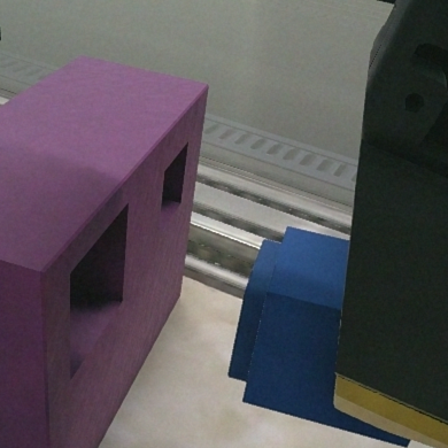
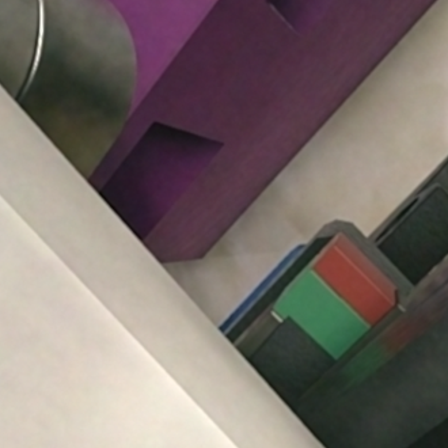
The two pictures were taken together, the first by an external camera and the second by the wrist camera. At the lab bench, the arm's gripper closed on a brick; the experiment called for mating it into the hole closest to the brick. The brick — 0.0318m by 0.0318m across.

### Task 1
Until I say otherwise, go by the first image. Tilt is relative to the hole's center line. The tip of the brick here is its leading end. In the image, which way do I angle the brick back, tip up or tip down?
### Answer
Tip up
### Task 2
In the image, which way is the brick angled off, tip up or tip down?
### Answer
Tip down
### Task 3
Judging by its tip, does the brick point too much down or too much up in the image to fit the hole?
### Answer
down
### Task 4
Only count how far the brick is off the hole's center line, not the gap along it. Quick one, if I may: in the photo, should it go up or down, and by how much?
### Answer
Down, 6 mm
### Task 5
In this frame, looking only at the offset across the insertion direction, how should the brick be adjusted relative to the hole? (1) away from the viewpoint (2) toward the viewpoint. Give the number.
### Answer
2
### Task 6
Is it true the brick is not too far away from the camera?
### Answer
No
